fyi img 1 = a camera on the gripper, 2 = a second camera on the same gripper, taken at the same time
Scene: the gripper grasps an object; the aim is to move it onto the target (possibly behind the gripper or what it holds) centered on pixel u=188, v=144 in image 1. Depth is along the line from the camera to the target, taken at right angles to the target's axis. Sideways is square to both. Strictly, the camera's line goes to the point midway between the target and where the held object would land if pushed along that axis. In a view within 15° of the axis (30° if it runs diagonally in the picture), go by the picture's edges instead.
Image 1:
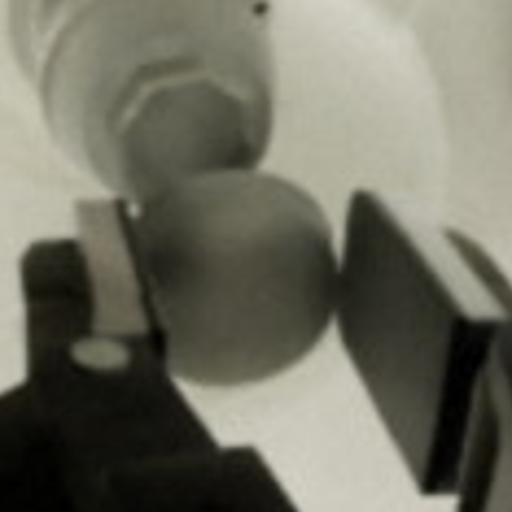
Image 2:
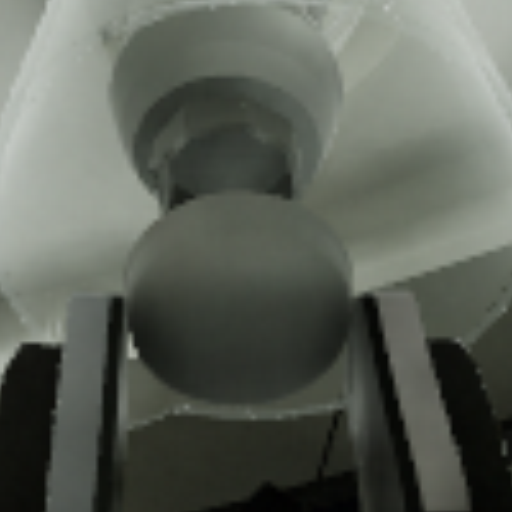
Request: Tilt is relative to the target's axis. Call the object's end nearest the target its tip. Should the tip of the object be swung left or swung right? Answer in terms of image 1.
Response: It should be swung left.
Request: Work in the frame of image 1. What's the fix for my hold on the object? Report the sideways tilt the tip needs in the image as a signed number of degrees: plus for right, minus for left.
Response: -4°
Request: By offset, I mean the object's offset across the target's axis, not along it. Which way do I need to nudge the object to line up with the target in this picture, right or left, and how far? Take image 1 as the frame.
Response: Right, 3 mm
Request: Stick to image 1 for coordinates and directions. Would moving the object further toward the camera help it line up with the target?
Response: Yes
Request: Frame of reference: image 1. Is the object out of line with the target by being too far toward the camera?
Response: No
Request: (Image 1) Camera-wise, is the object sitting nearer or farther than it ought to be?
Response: farther
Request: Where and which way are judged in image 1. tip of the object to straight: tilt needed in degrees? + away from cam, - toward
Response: +7°
